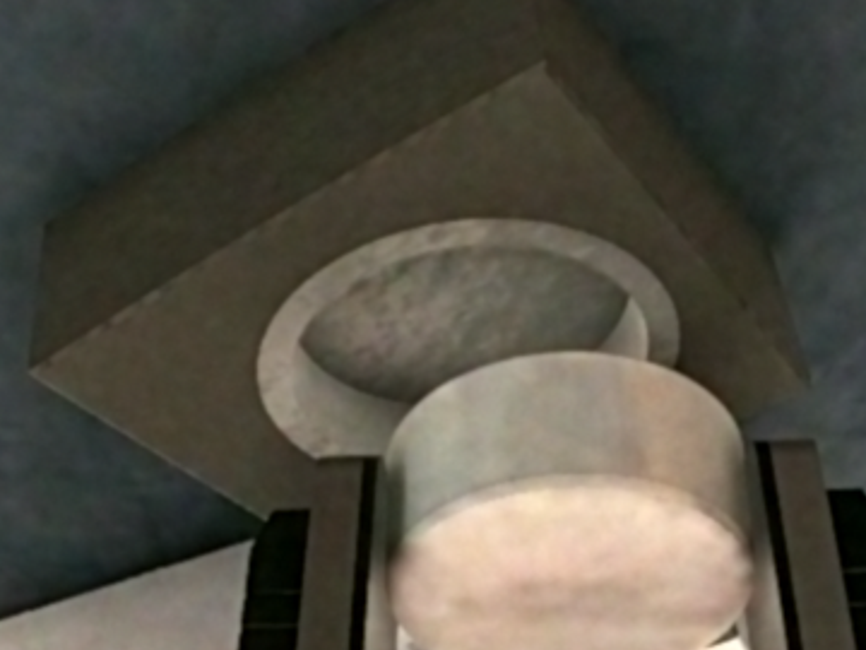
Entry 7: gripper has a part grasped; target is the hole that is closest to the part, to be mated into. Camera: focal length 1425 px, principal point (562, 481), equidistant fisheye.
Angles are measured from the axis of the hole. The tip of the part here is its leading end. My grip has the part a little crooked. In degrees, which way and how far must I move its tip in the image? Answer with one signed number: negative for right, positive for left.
6°
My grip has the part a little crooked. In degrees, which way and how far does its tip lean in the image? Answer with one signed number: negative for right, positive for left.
-6°
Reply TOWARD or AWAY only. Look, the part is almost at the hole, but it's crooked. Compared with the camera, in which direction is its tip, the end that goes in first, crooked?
AWAY
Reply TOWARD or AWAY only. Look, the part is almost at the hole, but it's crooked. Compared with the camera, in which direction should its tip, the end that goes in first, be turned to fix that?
TOWARD
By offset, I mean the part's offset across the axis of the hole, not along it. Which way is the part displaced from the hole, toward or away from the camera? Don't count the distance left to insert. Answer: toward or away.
away
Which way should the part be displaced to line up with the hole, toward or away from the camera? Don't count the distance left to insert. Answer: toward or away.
toward
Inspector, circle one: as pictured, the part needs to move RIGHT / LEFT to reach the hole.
Left
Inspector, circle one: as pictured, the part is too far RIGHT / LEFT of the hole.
Right
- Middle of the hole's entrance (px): (470, 368)
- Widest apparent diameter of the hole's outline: 359 px
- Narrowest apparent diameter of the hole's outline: 223 px
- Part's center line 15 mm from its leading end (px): (570, 582)
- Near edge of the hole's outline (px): (447, 247)
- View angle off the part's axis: 52°
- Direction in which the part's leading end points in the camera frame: [-0.04, -0.79, 0.61]
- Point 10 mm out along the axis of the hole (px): (479, 438)
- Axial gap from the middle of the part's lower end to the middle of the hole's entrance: 12.9 mm
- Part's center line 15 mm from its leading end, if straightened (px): (585, 585)
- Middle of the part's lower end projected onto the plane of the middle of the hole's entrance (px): (549, 381)
